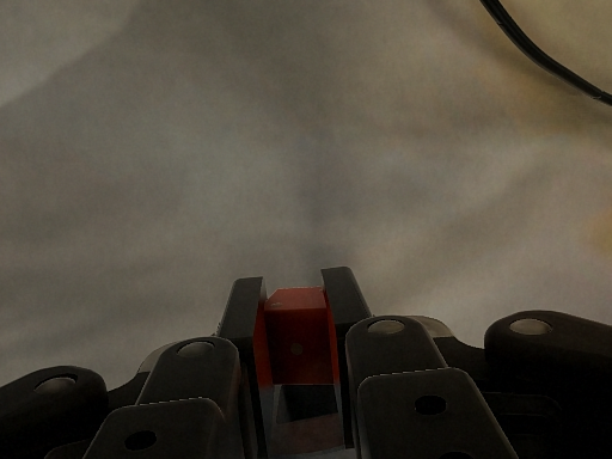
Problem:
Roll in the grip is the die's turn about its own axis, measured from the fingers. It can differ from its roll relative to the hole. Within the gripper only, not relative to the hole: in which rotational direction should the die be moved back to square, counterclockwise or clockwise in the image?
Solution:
Counterclockwise

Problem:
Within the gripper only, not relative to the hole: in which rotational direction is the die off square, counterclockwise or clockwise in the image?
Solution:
Clockwise

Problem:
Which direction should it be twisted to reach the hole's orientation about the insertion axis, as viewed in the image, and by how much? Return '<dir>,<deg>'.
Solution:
counterclockwise,11.7

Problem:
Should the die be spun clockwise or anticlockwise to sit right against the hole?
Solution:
anticlockwise

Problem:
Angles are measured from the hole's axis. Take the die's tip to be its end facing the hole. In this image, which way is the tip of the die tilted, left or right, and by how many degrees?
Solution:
Left, 5.9 degrees
